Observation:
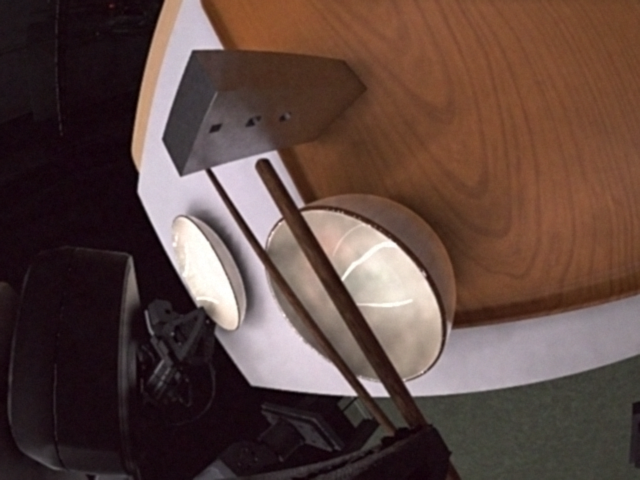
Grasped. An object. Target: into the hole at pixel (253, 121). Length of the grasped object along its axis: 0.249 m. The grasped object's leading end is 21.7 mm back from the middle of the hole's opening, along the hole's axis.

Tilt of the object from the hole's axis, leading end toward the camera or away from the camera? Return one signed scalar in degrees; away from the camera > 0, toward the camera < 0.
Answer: 16
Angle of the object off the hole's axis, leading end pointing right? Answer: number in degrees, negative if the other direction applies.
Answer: 1
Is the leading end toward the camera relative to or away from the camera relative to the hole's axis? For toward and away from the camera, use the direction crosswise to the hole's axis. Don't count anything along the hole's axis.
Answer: Toward
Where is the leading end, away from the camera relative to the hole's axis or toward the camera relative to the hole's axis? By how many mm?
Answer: 5.6 mm toward
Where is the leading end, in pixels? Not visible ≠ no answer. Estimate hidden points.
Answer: (261, 162)
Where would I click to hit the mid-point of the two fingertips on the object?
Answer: (434, 438)
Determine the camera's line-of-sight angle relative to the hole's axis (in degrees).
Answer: 63
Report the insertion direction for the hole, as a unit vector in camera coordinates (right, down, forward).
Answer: [-0.54, -0.84, 0.02]
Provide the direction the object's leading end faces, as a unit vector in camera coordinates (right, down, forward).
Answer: [-0.50, -0.82, 0.29]
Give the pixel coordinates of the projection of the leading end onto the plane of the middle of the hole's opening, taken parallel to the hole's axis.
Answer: (237, 124)
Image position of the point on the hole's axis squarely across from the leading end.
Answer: (276, 157)
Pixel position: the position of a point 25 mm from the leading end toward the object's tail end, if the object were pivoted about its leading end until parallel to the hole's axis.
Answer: (291, 211)
